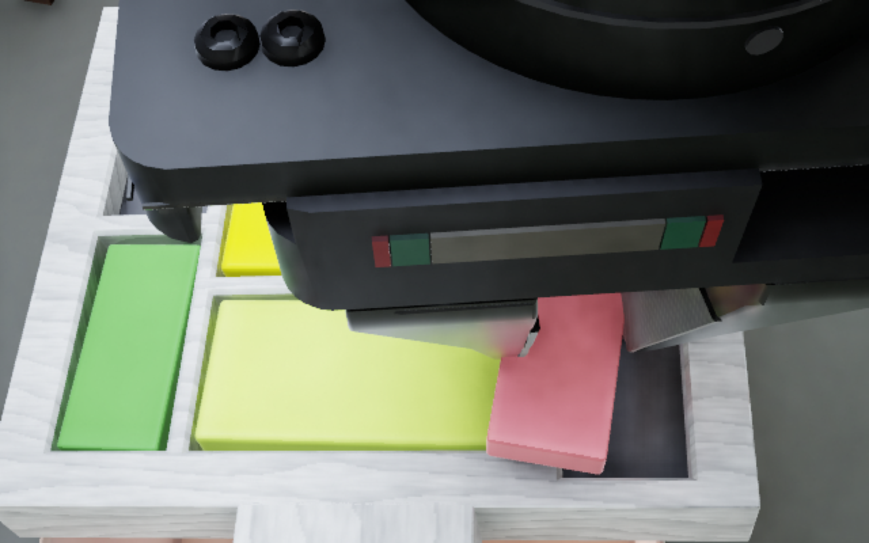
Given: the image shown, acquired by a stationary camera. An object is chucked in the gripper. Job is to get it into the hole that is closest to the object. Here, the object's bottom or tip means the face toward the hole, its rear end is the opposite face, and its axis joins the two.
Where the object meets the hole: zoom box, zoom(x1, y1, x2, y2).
zoom(290, 103, 730, 543)
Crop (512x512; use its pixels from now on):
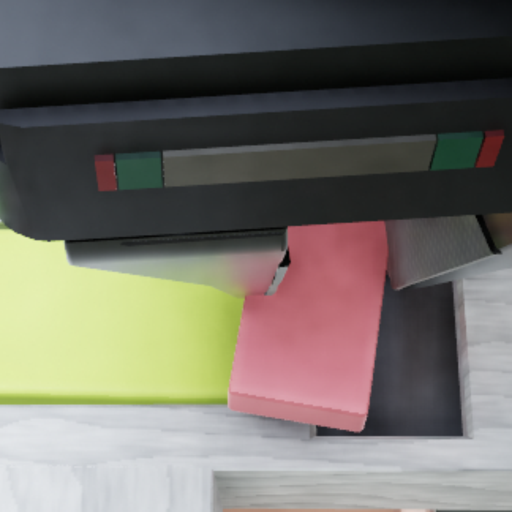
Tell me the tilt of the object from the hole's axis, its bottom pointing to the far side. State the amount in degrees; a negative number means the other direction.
2
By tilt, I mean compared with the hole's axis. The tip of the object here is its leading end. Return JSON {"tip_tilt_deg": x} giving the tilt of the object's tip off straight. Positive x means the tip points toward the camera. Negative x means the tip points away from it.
{"tip_tilt_deg": -2}
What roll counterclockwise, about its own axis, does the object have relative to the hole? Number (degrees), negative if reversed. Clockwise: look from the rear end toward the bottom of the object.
-8
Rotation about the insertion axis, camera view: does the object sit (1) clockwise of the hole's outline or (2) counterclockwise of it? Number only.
1
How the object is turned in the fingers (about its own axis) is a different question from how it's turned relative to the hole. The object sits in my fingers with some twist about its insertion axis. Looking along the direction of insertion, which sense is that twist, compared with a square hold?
Clockwise
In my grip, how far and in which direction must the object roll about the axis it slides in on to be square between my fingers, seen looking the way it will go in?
14° counterclockwise
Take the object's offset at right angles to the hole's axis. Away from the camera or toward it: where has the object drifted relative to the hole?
Toward it
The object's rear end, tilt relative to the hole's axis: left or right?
Right
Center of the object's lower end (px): [315, 284]
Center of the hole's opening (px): [385, 290]
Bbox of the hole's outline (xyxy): [309, 158, 471, 436]
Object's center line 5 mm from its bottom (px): [317, 270]
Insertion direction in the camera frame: [0.11, 0.51, 0.85]
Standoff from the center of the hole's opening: 5 mm
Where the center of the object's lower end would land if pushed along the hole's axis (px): [316, 301]
